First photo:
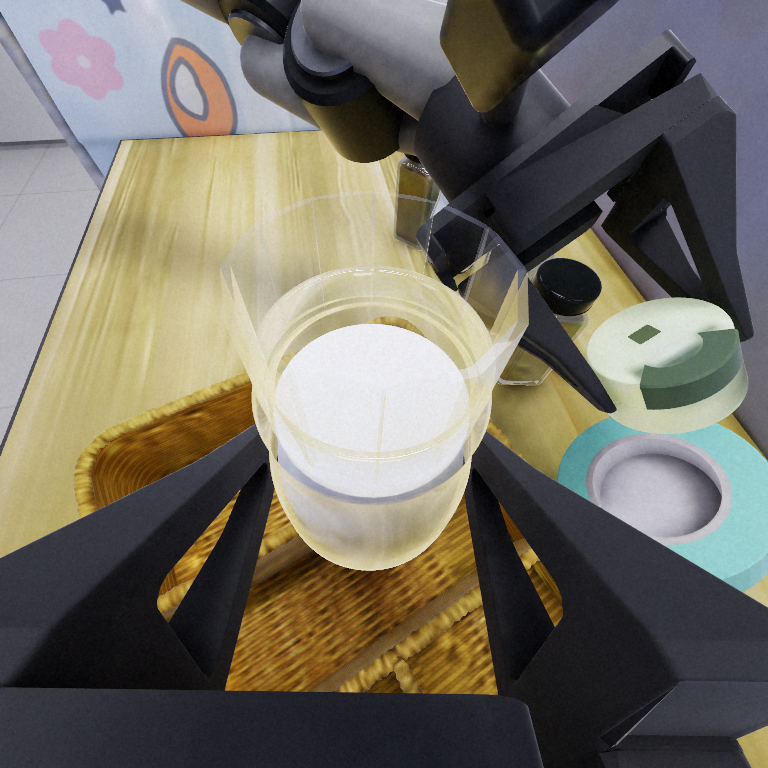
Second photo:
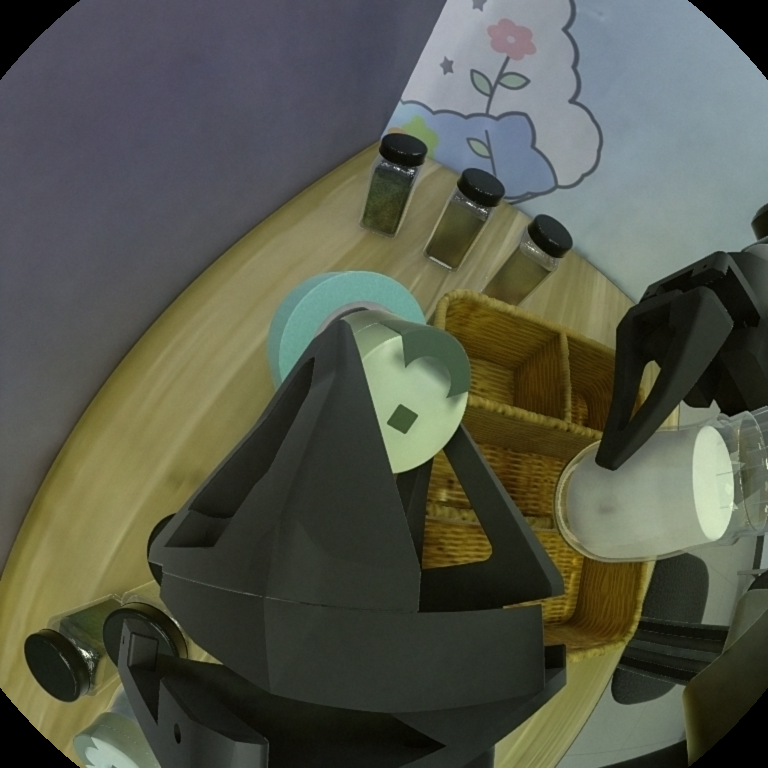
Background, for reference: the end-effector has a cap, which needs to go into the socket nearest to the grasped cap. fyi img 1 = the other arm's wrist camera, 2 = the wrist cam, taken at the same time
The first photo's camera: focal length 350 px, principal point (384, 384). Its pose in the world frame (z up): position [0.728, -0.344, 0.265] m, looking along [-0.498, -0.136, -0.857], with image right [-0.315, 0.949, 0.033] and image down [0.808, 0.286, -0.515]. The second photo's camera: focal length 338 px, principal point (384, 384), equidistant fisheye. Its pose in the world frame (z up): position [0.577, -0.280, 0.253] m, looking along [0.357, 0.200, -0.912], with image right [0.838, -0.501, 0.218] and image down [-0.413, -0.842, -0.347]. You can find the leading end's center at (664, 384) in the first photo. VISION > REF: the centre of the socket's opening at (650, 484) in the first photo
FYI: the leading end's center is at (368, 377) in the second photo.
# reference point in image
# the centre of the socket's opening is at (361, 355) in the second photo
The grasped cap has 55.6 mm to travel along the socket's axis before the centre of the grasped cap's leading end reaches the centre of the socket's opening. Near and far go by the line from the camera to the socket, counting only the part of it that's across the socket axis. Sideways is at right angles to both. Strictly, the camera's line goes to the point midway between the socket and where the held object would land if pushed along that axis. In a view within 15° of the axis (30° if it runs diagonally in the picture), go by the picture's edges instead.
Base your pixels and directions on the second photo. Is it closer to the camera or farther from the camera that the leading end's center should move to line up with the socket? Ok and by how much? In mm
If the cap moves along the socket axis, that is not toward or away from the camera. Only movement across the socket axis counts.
23.8 mm farther
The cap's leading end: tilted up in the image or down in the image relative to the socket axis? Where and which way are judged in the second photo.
up
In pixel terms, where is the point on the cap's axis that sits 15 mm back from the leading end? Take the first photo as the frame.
(658, 362)
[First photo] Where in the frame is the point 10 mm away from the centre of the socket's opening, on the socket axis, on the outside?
(647, 475)
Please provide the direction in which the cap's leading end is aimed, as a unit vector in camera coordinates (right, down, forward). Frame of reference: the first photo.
[0.59, 0.62, 0.52]
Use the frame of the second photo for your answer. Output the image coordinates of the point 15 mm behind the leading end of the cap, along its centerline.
(387, 392)
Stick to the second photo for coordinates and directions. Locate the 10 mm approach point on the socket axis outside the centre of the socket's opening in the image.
(370, 359)
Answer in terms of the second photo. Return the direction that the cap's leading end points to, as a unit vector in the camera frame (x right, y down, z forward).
[-0.45, -0.33, 0.83]
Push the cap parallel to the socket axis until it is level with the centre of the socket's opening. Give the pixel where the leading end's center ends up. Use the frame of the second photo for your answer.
(319, 348)
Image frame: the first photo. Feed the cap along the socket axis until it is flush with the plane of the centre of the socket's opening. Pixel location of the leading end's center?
(679, 447)
